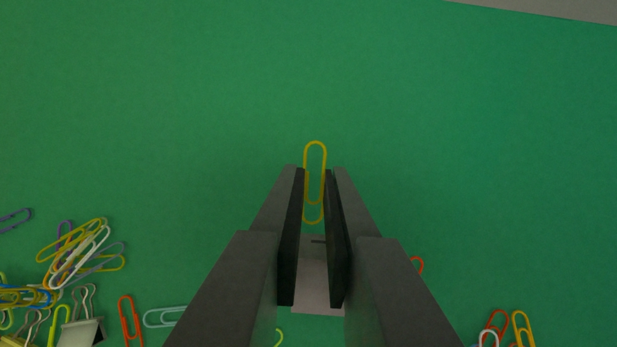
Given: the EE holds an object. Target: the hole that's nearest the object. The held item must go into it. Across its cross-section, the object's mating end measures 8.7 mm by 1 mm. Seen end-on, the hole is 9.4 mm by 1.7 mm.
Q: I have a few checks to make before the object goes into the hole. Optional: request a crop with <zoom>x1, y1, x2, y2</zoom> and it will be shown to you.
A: <zoom>260, 140, 380, 260</zoom>
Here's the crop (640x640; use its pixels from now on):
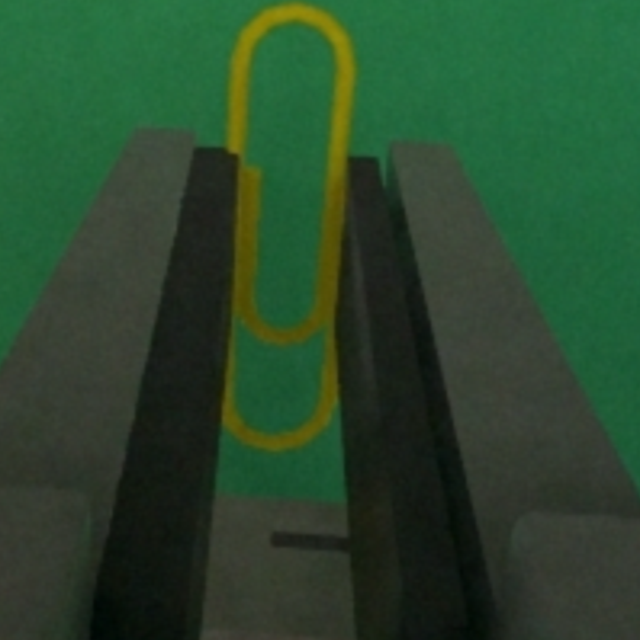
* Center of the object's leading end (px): (272, 450)
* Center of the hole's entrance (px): (333, 543)
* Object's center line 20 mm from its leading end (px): (291, 193)
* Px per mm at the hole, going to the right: 13.9
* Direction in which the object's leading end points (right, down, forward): [-0.06, 0.93, 0.37]
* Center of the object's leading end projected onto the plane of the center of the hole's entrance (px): (266, 524)
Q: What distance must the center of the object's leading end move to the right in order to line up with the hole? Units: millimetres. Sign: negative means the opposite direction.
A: 4.9
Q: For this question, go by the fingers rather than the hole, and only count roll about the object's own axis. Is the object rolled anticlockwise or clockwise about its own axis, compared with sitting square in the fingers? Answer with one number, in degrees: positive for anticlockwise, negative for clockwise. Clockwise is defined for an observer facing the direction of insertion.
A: 2
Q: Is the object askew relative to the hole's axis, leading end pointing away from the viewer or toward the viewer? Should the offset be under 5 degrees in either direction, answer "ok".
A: ok
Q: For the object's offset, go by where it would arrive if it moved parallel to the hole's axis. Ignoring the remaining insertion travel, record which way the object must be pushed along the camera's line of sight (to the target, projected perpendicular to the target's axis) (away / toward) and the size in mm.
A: Toward, 1.3 mm
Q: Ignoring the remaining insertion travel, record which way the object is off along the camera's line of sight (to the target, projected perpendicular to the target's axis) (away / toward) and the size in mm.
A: Away, 1.3 mm
